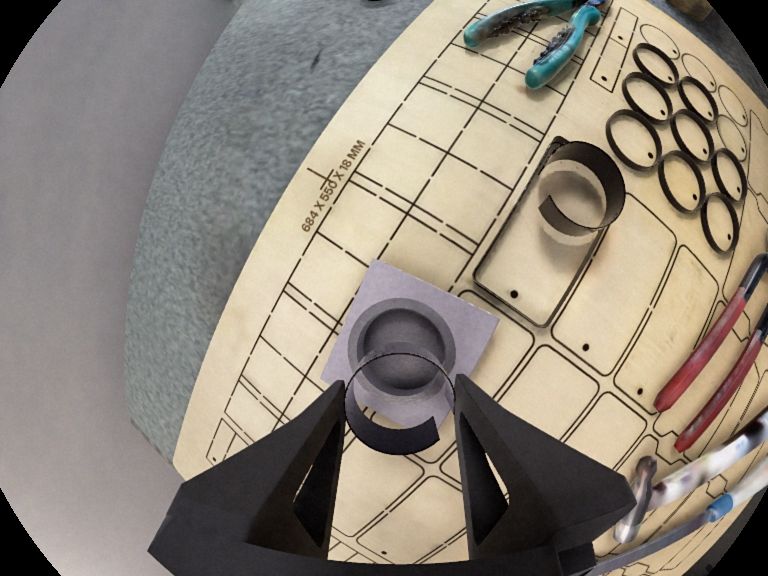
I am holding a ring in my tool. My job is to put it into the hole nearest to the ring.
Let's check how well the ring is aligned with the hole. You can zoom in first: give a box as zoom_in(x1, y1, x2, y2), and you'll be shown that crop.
zoom_in(240, 240, 500, 500)
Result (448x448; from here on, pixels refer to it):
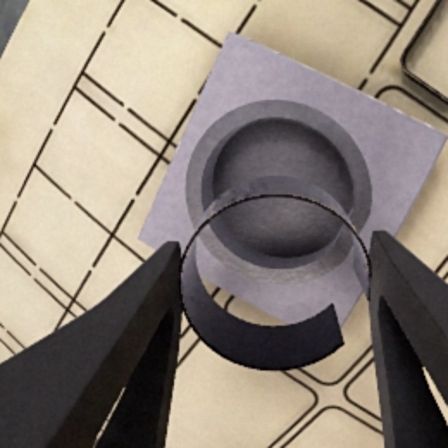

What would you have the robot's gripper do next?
Tilt the ring's back end 13° left, pivoting on its leading end. Move the ring 4 mm left and 12 mm toward the top of the picture. Then slide it straight in.

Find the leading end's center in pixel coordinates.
(274,255)

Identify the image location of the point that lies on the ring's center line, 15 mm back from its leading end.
(275,275)

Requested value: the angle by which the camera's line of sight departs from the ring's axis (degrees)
19

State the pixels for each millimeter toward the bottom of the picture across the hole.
3.3

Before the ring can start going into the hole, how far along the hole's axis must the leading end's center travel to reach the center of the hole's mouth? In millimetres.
18 mm

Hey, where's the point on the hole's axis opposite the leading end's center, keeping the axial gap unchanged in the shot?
(260,210)

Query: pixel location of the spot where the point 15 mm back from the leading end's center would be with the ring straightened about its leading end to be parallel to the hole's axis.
(261,275)

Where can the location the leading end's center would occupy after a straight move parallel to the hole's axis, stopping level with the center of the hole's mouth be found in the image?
(288,236)
